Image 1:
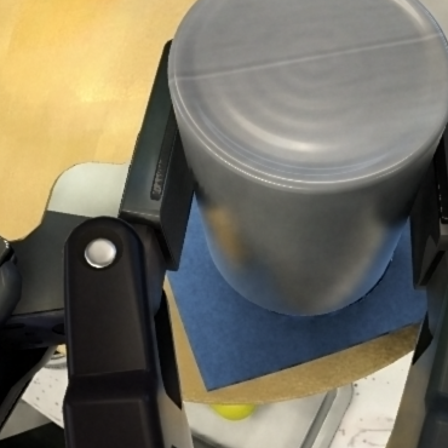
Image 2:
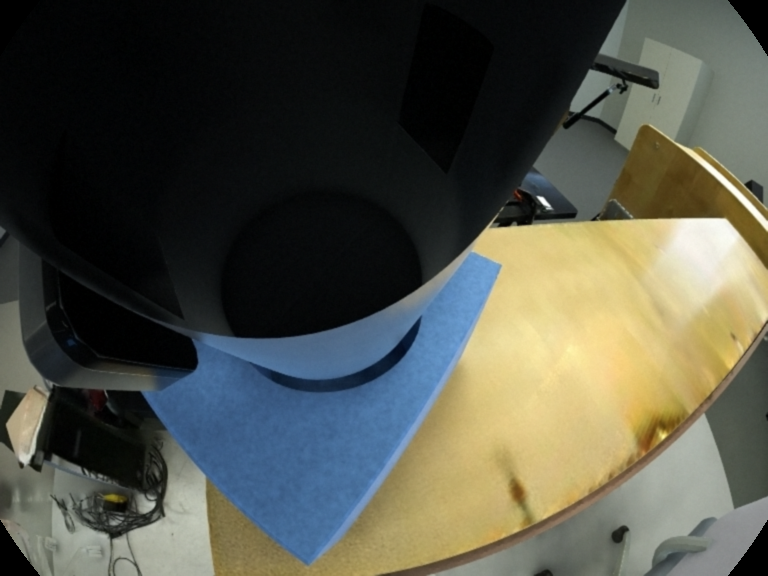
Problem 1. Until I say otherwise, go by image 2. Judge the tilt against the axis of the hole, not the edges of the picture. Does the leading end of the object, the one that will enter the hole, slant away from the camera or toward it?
away
